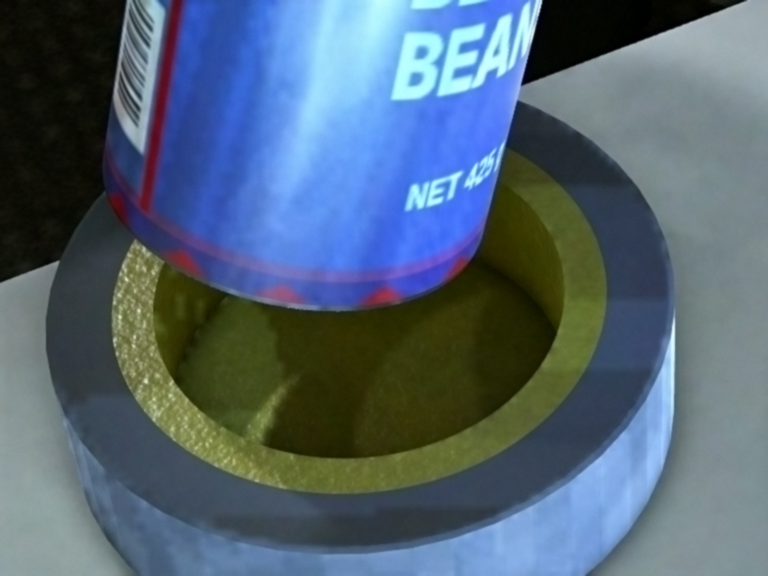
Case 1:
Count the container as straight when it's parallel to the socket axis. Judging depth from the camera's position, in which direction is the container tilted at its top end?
Away from the camera's position
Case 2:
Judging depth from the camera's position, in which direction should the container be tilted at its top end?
Toward the camera's position
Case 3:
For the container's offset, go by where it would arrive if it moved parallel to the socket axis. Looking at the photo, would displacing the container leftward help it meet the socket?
No
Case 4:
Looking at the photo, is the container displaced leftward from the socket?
Yes
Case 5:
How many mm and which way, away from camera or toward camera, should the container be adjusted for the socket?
14.1 mm toward the camera.
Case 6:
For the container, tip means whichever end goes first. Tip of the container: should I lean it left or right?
Right.
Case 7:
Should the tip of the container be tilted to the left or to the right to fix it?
The tip should be tilted to the right.
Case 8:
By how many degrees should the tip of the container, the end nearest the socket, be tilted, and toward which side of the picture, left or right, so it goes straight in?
16° to the right
